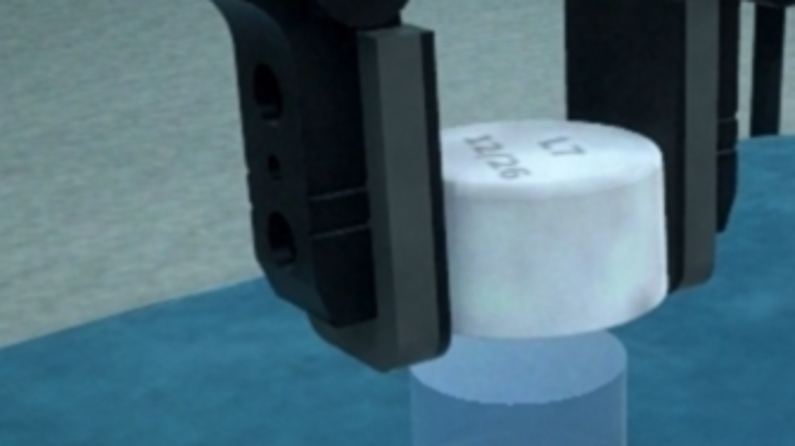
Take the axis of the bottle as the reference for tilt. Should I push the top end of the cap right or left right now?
Right
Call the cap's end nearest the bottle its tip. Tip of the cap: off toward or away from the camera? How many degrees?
Toward, 3°
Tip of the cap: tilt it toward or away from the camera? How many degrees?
Away, 3°
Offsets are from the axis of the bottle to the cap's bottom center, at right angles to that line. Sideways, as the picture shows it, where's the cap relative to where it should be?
Too far right
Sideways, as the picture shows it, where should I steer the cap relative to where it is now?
Further left
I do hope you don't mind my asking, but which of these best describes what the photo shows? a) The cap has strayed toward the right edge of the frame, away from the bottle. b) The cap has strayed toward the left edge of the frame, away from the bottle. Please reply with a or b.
a
